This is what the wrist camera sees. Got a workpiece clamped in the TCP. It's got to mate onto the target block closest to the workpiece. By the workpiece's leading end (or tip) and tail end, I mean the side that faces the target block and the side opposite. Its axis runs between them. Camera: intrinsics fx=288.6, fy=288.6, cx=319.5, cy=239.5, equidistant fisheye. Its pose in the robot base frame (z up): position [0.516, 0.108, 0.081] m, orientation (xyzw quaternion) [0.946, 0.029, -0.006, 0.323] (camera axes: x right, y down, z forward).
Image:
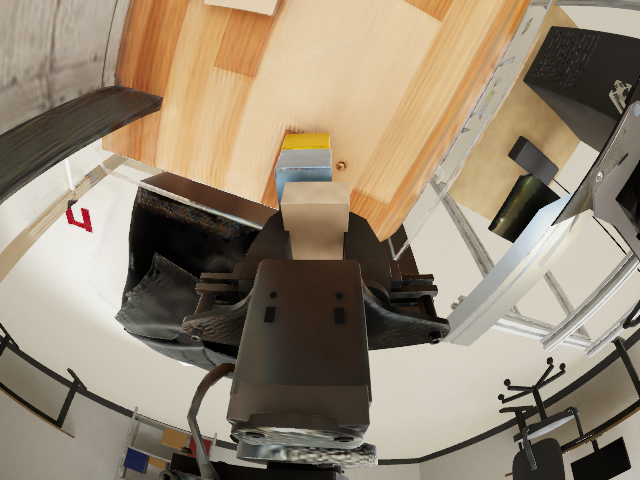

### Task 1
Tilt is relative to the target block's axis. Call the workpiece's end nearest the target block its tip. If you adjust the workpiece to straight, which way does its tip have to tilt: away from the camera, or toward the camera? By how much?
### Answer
Away from the camera, 10.8 degrees
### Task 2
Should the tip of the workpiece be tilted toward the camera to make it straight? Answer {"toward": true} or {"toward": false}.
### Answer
{"toward": false}
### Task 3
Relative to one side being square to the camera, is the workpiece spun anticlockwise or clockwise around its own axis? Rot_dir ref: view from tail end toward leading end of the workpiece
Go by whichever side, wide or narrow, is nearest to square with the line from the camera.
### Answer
Anticlockwise
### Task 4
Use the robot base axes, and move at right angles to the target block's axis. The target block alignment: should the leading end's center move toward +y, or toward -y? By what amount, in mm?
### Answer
0.0 mm
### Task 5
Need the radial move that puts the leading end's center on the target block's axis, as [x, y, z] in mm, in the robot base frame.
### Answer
[-7.3, 0.0, 0.0]
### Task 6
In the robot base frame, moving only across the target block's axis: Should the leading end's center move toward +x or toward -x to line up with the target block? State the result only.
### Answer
-x
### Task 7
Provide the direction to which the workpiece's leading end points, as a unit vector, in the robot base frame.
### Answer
[-0.01, 0.19, -0.98]
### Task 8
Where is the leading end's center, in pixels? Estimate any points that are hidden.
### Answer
(319, 227)
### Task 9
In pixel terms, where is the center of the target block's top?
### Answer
(305, 219)
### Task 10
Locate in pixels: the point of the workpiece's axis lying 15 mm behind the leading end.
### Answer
(318, 249)
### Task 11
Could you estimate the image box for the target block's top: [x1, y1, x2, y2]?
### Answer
[272, 166, 333, 260]
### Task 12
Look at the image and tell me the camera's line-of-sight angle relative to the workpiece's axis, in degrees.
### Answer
46.0°
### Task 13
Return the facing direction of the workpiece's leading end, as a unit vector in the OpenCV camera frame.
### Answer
[0.03, -0.75, 0.66]
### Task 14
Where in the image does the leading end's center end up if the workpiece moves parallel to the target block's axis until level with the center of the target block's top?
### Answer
(319, 219)
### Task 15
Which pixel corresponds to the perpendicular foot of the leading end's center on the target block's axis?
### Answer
(304, 226)
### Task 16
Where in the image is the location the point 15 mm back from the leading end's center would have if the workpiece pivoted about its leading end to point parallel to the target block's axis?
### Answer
(318, 245)
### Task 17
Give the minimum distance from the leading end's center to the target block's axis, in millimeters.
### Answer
7.3 mm
